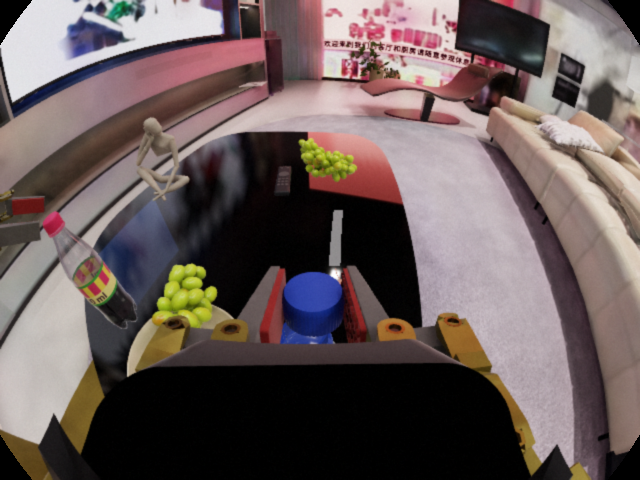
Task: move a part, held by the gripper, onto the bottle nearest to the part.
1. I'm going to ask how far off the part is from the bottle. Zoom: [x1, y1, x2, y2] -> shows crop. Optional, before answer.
[260, 260, 380, 380]
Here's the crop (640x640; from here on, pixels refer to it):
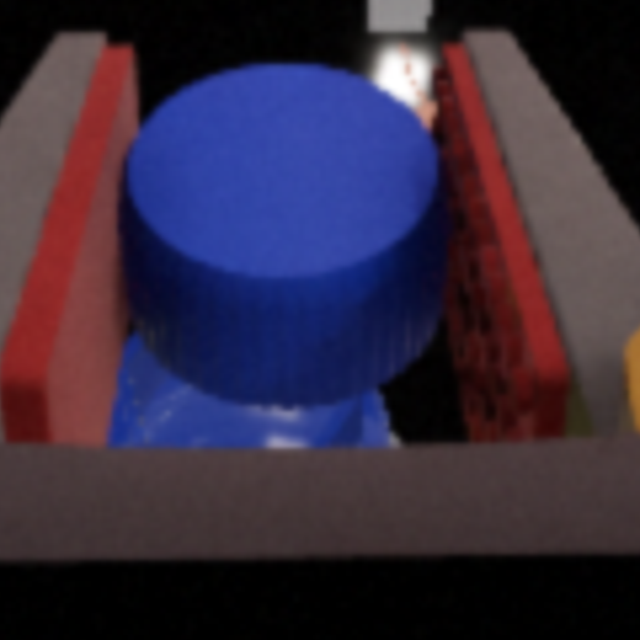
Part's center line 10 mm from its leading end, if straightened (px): (283, 227)

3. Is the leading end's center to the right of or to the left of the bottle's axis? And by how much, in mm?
6 mm right

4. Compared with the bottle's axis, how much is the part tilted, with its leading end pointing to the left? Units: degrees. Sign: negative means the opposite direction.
1
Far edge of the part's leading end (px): (273, 173)

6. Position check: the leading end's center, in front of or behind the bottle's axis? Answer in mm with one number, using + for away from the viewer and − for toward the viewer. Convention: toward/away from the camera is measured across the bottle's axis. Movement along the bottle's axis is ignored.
5

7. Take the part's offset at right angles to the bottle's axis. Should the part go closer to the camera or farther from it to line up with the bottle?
Closer
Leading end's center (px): (286, 282)

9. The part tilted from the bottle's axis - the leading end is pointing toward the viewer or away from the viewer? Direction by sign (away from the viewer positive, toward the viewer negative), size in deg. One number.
-12

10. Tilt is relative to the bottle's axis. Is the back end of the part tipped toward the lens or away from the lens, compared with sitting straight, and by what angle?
Away from the lens, 12°
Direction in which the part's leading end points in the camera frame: [0.00, 0.84, 0.54]
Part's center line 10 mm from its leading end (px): (284, 209)
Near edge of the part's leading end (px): (301, 410)
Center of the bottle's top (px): (236, 377)
